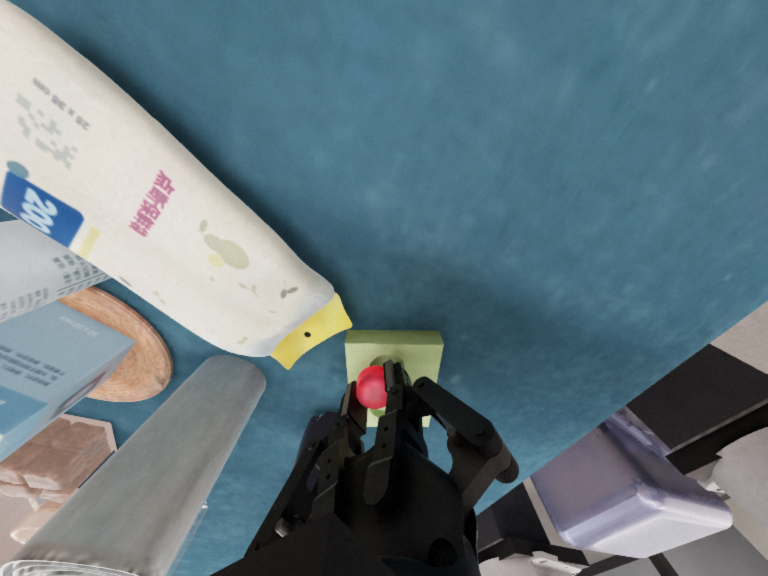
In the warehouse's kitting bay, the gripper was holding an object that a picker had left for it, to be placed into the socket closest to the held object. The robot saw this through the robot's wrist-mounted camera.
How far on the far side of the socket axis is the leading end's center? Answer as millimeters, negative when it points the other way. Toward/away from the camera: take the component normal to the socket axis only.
-3
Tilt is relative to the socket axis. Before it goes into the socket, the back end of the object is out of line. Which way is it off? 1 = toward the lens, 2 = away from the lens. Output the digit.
1
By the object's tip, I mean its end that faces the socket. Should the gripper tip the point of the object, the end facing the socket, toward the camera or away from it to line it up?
Toward the camera
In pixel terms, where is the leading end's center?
(375, 381)
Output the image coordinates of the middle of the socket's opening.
(387, 367)
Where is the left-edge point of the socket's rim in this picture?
(369, 367)
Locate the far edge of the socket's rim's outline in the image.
(386, 380)
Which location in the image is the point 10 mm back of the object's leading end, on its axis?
(375, 389)
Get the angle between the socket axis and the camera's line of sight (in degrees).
47
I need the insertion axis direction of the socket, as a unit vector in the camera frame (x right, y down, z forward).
[-0.01, -0.47, 0.89]
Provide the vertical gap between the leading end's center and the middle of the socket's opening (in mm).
18
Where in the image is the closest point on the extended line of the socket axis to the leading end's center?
(387, 384)
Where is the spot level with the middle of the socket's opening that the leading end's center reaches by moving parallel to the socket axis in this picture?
(375, 365)
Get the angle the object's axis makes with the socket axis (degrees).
14
